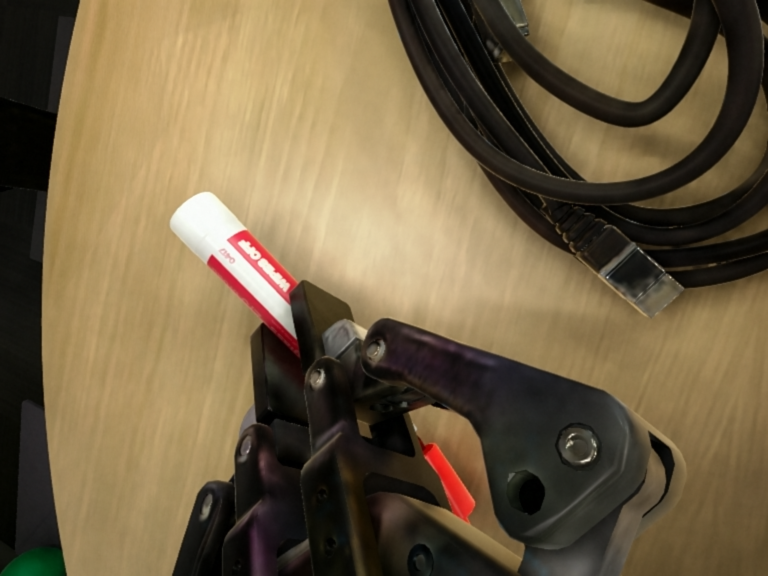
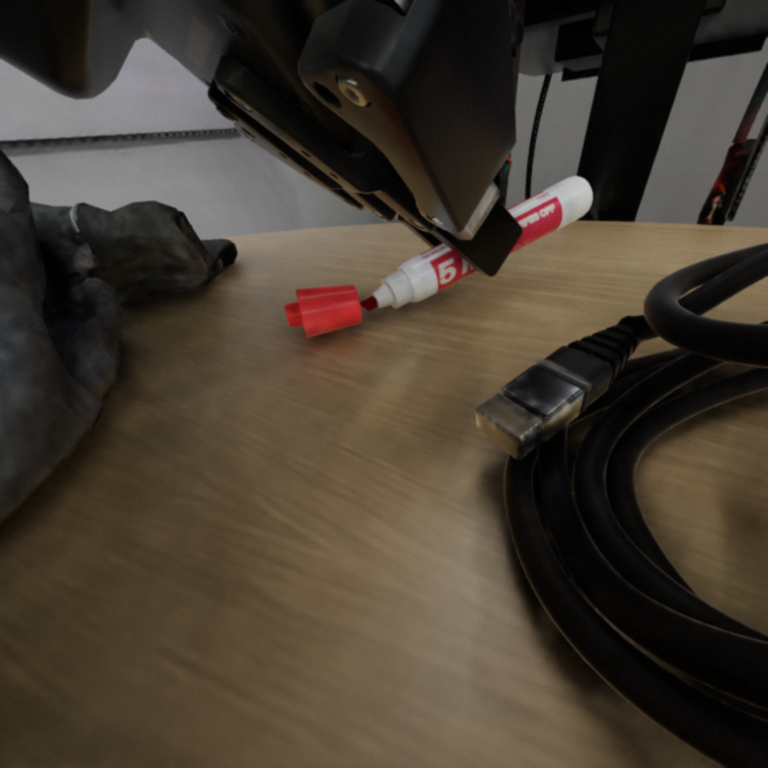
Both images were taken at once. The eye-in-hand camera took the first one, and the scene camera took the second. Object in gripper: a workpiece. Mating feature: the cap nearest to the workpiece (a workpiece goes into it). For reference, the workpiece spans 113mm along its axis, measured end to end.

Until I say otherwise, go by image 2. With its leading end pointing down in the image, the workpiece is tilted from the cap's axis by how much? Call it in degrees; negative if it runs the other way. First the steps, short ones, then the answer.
Leading end at (360, 306)
50 mm back along its center line: (463, 253)
If it were straight, that would be at (474, 284)
The difference has a component of 33.1 px up in the image
At about 2.46 px/mm, that's 33.1 / 2.46 = 13.5 mm
Its tail end leans asin(13.5 / 50) = 16° that way, so its leading end points down in the image
Answer: +16
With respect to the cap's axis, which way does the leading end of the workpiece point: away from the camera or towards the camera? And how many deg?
towards, 3°
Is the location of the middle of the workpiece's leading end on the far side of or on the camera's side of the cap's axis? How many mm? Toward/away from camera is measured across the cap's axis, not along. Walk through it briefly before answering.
Image 2: leading end at (360, 306), cap at (357, 304)
Image 1: leading end at (423, 449), cap at (416, 455)
Let g be the gap along the axis, d the offset away from image 2's camera, and s the offset downward in image 2
s ≈ 1.4 mm
In image 2 it looks 1.3 mm out along the axis: 0.99 g - 0.16 d = 1.3
In image 1 it looks 3.1 mm across the axis (right is positive): -0.66 d + 0.75 s = 3.1
Solving: g = 0.8 mm, d = -3.1 mm
Answer: camera's side, 3.1 mm
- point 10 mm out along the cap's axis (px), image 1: (401, 429)
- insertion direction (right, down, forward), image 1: [0.51, 0.85, -0.14]
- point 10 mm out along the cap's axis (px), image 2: (380, 299)
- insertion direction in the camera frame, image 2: [-0.95, 0.23, -0.19]
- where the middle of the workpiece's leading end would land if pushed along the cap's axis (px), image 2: (359, 307)
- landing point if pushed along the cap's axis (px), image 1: (424, 451)
